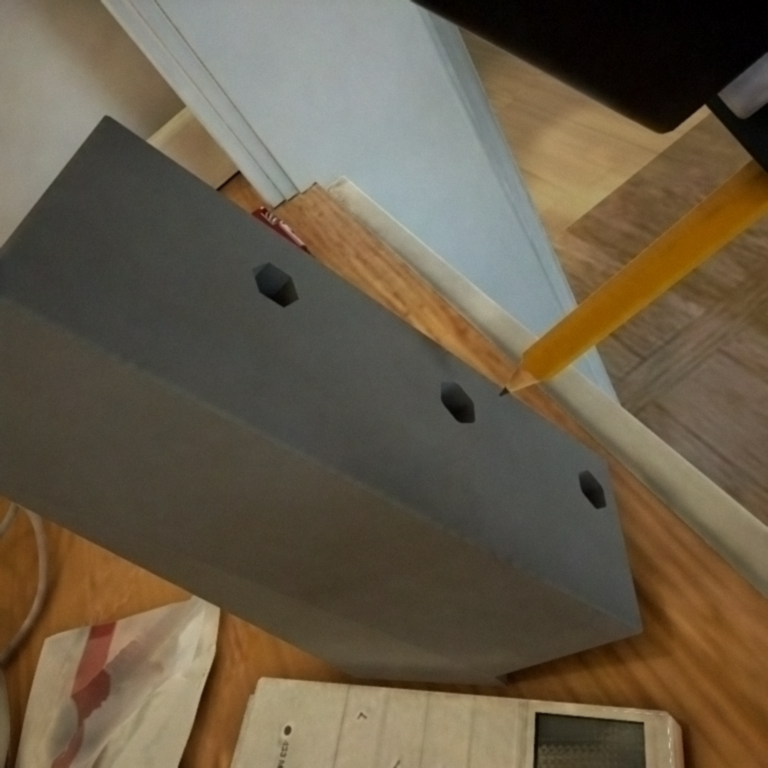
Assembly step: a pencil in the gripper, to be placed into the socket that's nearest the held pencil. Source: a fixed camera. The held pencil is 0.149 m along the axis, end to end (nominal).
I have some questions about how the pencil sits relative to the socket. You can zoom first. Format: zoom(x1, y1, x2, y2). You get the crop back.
zoom(380, 270, 670, 560)
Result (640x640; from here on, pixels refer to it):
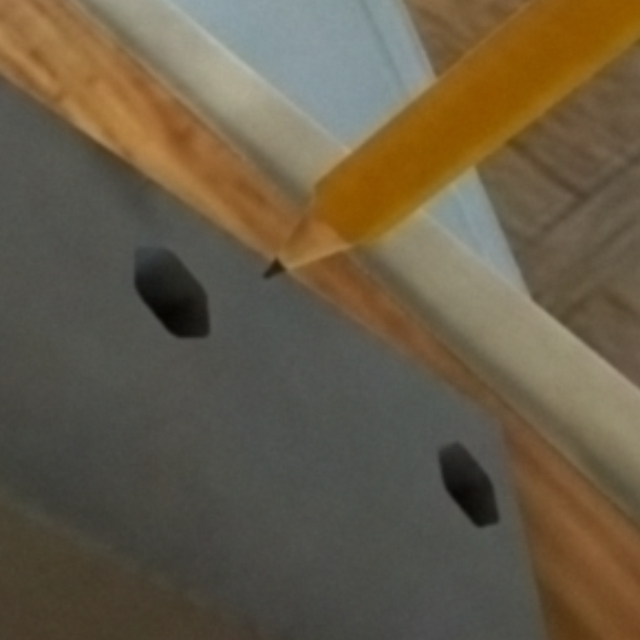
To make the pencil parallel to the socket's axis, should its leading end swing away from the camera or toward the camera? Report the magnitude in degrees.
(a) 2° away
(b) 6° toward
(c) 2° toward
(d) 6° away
b
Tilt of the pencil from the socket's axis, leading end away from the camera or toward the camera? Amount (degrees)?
away, 6°
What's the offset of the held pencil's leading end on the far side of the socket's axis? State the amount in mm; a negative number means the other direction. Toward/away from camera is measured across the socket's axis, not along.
0.5
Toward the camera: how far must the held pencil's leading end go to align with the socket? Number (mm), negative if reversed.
0.5
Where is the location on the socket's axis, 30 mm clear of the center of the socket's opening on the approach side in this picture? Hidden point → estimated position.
(402, 139)
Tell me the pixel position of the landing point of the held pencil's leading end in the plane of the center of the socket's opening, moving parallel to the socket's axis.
(194, 321)
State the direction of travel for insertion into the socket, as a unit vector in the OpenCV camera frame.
[-0.65, 0.49, 0.58]
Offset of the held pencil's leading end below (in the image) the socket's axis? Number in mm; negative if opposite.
3.9
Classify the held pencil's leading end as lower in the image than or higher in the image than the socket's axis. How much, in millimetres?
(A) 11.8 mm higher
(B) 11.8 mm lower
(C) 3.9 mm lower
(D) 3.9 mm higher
C
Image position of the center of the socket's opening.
(172, 292)
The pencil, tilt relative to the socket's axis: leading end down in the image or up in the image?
down
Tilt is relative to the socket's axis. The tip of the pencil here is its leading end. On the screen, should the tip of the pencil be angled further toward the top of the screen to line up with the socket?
Yes
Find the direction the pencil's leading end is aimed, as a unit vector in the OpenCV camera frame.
[-0.53, 0.54, 0.66]
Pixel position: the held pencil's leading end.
(264, 277)
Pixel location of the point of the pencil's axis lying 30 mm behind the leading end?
(486, 97)
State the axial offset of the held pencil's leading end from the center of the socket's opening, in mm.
9.8 mm
